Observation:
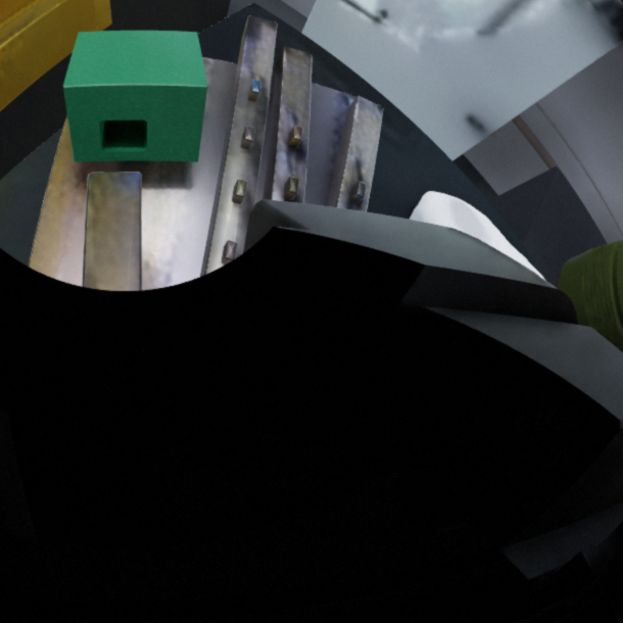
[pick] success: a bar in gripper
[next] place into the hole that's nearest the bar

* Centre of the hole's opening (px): [123, 136]
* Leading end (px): [115, 183]
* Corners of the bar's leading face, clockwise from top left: [87, 170], [141, 169], [141, 195], [91, 196]
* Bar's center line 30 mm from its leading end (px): [113, 258]
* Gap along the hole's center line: 34.8 mm
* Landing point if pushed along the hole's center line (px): [119, 126]
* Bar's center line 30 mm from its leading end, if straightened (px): [111, 249]
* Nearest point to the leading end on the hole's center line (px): [120, 193]
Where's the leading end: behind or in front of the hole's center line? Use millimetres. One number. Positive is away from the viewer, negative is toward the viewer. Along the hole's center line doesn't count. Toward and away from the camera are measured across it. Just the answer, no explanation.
-5.3
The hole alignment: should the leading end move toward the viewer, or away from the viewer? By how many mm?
Away, 5.3 mm
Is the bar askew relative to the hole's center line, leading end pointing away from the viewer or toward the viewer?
Toward
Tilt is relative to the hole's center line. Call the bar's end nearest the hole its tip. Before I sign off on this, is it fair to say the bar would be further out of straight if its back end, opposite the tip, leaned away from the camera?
Yes
